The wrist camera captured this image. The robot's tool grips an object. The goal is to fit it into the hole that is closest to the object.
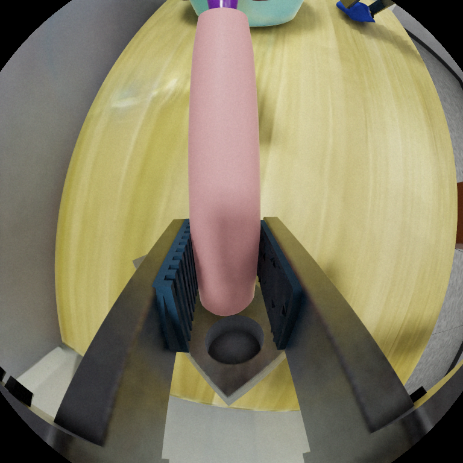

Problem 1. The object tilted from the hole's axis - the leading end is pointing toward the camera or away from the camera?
toward
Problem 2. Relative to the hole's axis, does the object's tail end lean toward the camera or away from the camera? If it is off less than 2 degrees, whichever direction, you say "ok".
away
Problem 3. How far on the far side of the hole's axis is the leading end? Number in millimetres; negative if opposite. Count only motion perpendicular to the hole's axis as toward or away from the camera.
14.8
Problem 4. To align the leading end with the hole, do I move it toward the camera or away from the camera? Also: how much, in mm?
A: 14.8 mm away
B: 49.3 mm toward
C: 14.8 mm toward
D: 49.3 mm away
C
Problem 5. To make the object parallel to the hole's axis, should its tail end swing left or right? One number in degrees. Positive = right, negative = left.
1
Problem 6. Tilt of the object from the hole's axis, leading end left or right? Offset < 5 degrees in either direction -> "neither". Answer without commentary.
neither
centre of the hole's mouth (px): (234, 338)
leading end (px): (227, 299)
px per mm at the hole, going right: 2.4
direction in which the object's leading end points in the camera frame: [0.02, 0.88, 0.47]
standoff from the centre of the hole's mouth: 8.7 mm
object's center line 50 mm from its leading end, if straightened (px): (224, 186)
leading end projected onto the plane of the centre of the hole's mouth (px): (227, 311)
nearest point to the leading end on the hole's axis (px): (234, 328)
